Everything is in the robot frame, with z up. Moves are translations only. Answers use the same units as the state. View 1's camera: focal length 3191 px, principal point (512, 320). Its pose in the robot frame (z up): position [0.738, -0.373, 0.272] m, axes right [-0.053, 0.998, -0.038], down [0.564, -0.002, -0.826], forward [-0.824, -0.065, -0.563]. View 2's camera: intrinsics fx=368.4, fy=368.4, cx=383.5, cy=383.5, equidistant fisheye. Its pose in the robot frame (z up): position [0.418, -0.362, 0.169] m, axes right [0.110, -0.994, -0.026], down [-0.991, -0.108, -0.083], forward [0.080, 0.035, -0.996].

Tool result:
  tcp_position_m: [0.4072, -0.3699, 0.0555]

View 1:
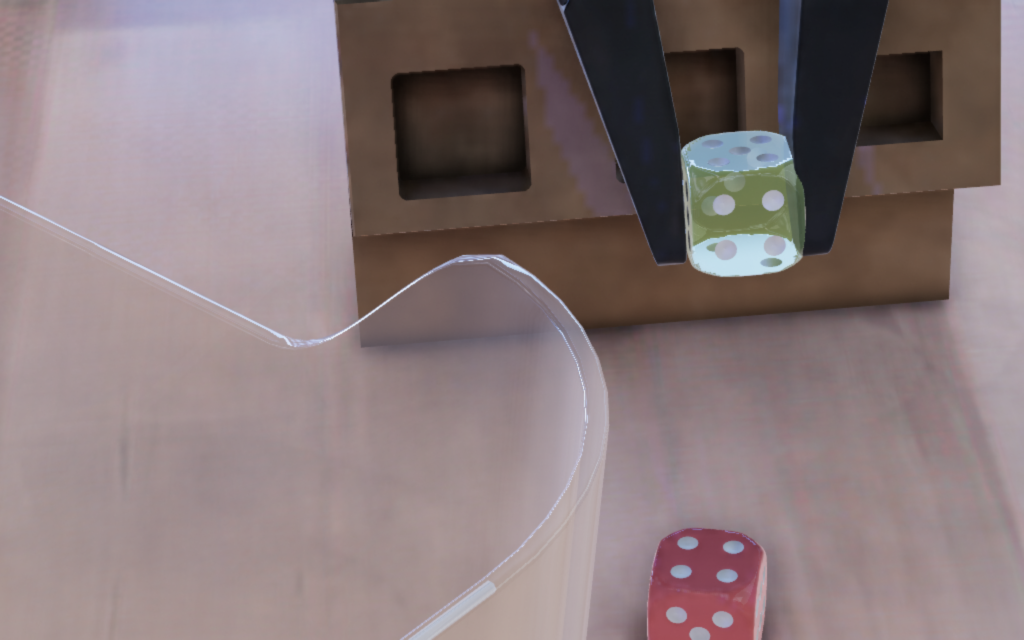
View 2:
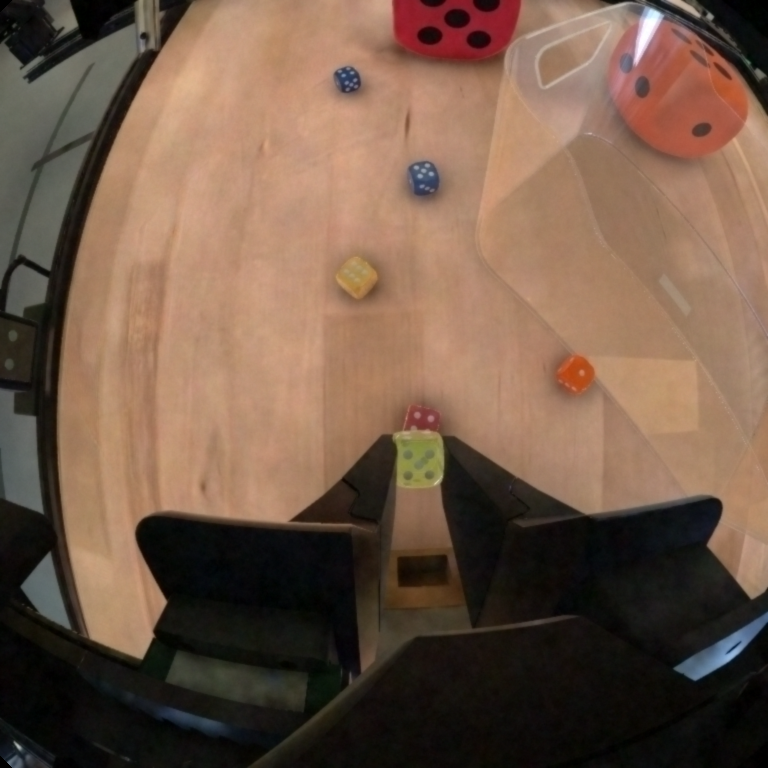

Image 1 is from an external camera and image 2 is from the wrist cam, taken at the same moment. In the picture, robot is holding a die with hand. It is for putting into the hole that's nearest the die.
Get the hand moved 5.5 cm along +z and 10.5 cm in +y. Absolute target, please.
[0.4072, -0.2649, 0.1105]
